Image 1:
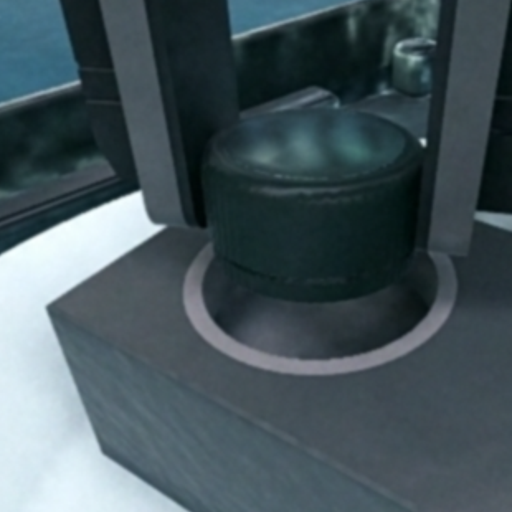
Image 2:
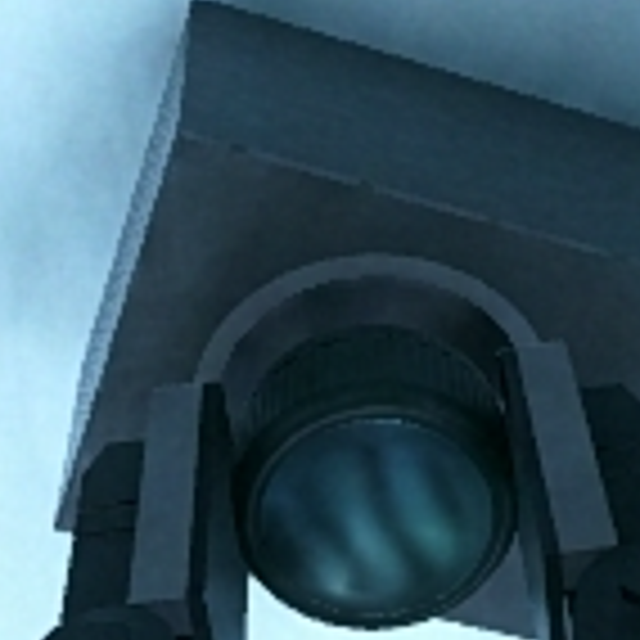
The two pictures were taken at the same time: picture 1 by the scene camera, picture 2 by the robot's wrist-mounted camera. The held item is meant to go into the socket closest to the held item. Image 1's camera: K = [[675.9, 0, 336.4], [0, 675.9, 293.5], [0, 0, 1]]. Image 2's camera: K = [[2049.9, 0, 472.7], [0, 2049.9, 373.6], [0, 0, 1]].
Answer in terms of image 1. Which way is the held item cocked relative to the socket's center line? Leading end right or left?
Left
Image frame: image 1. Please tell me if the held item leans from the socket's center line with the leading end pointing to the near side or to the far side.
Near side
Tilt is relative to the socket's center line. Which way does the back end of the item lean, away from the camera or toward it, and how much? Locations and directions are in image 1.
Away from the camera, 4.6 degrees.
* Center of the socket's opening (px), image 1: (320,276)
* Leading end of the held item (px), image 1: (315,246)
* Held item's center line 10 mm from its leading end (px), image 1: (315,181)
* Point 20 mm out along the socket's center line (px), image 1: (314,152)
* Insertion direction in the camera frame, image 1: [0.02, 0.77, 0.64]
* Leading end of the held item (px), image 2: (371,441)
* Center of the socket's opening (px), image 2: (374,412)
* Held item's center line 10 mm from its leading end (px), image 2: (374,490)
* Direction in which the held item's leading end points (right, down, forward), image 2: [-0.08, -0.48, 0.88]
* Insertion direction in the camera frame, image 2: [-0.06, -0.55, 0.83]
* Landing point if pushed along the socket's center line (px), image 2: (370,412)
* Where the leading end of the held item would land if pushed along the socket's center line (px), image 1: (317,276)
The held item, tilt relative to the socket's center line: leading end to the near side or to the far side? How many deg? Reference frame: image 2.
5.0° to the far side
